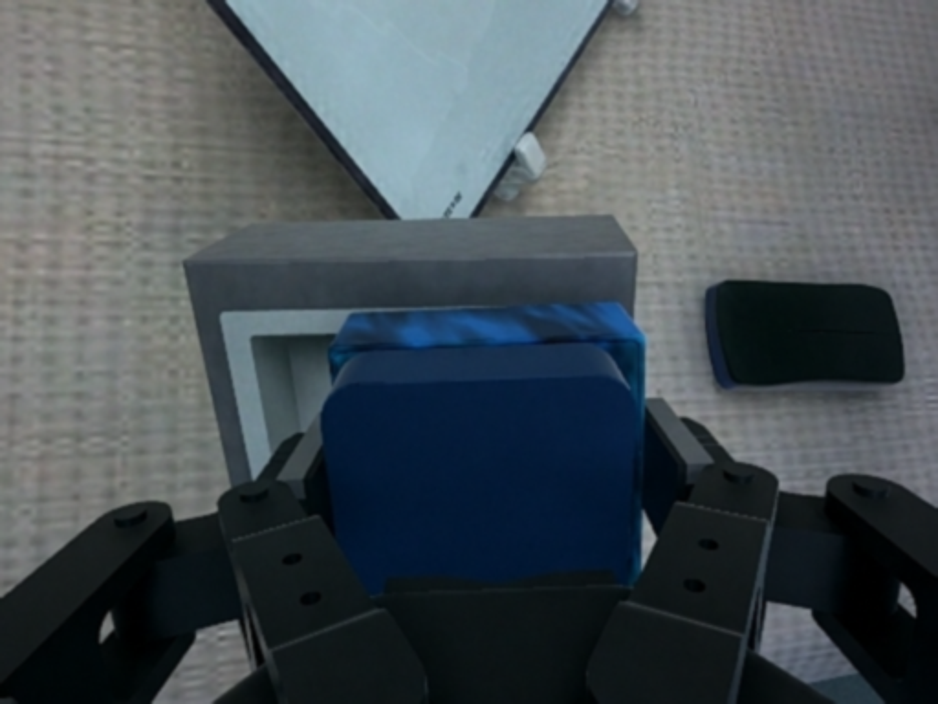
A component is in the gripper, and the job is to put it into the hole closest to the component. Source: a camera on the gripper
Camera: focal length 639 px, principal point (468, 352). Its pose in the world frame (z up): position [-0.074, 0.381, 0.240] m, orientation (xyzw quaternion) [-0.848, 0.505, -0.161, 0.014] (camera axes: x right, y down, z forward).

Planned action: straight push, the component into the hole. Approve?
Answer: Not yet. Tilt the component's back end 4 degrees to the left and 3 degrees further from the camera, pivoting on its leading end. Move the component 24.0 mm to the left and 15.3 mm further from the camera. Then guide it straight in.

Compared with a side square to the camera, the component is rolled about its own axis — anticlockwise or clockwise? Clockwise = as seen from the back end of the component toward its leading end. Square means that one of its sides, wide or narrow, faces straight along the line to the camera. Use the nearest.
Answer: clockwise

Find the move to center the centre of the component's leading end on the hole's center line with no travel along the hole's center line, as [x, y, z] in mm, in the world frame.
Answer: [-17.3, 17.7, -13.9]

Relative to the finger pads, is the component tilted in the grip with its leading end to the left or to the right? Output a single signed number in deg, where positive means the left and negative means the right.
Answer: 0

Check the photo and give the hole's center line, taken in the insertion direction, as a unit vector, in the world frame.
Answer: [0.63, 0.00, -0.78]

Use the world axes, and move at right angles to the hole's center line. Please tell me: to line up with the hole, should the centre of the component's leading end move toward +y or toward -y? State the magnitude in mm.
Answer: 17.7 mm +y

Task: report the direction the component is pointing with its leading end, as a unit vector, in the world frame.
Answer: [0.57, 0.04, -0.82]

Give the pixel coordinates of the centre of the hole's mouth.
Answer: (394, 448)

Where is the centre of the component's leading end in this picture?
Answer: (492, 428)

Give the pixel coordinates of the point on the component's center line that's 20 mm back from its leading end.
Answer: (495, 469)

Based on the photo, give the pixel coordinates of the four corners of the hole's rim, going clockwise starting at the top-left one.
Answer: (248, 333), (521, 331), (523, 549), (287, 545)

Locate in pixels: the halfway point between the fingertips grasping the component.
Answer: (491, 442)

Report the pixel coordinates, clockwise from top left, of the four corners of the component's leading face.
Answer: (347, 310), (631, 300), (619, 530), (371, 537)

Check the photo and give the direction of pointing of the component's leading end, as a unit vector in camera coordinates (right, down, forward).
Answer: [0.00, -0.35, 0.94]

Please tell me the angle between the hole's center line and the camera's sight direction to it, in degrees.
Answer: 33

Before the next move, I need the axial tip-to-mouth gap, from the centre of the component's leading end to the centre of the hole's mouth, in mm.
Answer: 5.2

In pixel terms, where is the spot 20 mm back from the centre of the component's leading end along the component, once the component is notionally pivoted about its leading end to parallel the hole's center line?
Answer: (488, 472)

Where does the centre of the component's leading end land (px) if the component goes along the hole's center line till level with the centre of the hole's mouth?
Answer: (493, 418)

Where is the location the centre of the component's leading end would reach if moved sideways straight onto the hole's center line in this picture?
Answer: (391, 458)
